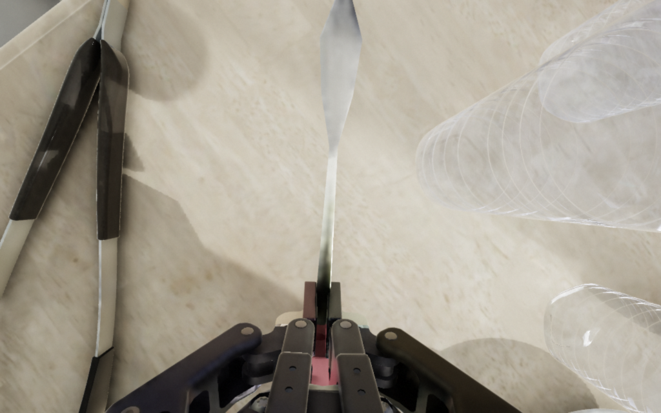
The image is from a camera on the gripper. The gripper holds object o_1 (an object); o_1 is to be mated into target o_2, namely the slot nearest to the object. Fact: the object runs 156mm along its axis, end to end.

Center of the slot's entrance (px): (316, 336)
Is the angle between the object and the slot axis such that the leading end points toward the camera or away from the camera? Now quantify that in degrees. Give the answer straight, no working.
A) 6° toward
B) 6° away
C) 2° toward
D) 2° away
A
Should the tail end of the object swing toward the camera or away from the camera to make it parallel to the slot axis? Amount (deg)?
6° toward
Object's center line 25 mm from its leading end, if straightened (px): (324, 284)
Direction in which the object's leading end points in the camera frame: [-0.07, 0.97, 0.23]
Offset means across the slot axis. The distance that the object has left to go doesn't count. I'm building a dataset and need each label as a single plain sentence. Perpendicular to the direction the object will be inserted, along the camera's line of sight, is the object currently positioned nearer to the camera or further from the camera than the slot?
It is positioned nearer to the camera.
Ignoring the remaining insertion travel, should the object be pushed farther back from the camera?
Yes.
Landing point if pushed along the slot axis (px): (319, 338)
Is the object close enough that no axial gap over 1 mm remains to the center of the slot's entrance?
No
